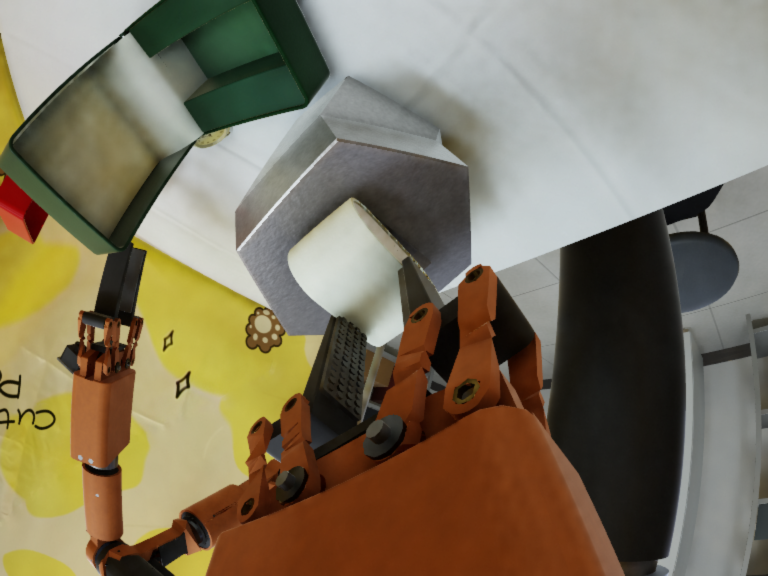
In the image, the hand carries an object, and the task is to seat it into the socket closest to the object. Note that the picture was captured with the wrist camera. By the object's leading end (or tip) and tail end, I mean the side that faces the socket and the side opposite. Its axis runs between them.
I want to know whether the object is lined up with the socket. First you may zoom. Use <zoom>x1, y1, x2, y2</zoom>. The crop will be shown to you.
<zoom>230, 140, 510, 420</zoom>
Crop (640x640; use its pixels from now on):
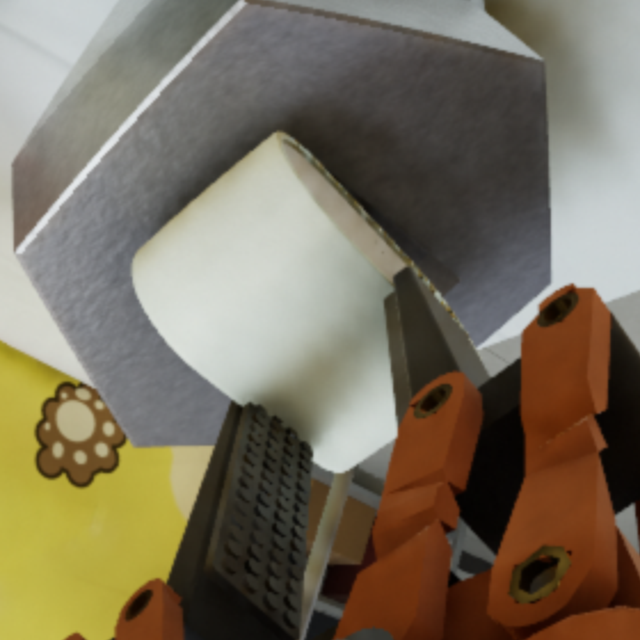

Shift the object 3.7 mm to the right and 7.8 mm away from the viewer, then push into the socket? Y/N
No. Tilt the object's tail end 5° to the right and 10° away from the viewer, pivoting on its leading end. Roll it 5° anticlockwise, as seen from its tail end. Then make that move, and guide it straight in.

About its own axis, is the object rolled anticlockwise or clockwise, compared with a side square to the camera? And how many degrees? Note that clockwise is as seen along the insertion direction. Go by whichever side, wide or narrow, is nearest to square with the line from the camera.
26° anticlockwise

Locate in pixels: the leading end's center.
(304, 267)

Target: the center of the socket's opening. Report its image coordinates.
(321, 269)

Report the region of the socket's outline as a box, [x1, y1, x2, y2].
[153, 129, 462, 376]

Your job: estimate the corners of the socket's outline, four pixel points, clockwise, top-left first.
(279, 129), (462, 280), (353, 376), (153, 258)

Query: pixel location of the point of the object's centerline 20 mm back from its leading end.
(317, 313)

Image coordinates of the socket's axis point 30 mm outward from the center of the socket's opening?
(360, 347)

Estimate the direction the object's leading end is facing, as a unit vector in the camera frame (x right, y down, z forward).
[-0.20, -0.58, 0.79]

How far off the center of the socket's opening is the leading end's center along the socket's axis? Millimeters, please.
5.3 mm

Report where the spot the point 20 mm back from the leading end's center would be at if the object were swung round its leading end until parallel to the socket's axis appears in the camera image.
(329, 320)

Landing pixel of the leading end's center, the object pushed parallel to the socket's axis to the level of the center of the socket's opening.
(297, 255)
